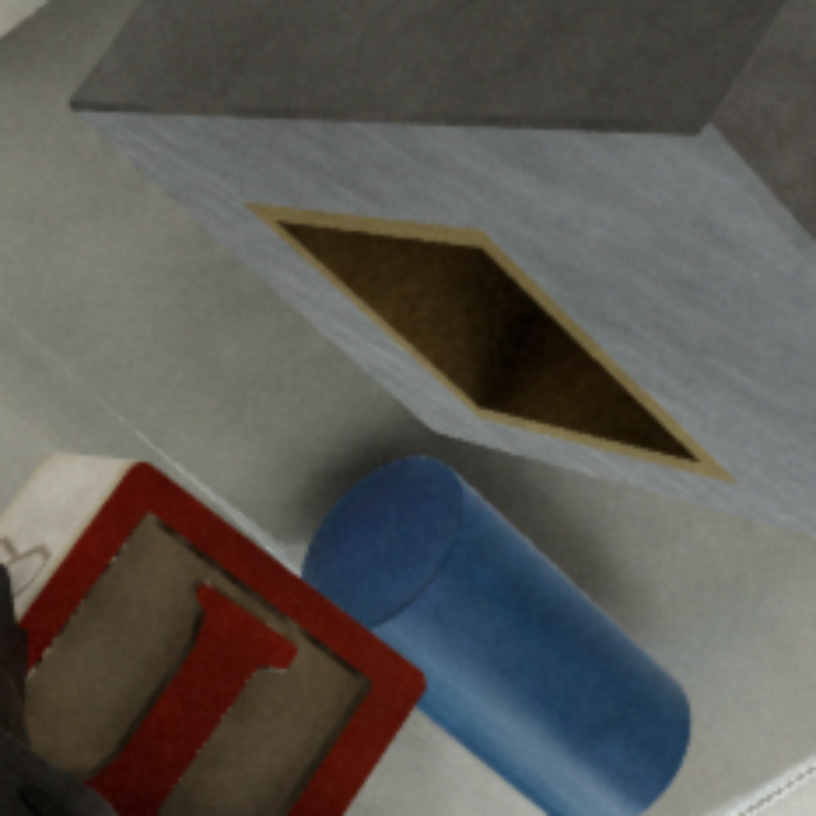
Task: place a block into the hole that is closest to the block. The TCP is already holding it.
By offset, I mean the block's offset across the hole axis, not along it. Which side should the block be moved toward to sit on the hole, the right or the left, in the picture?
right
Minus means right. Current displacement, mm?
7.8 mm
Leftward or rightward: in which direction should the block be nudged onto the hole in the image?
Rightward
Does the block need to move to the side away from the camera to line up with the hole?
Yes
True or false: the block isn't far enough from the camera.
True
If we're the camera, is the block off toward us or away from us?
toward us
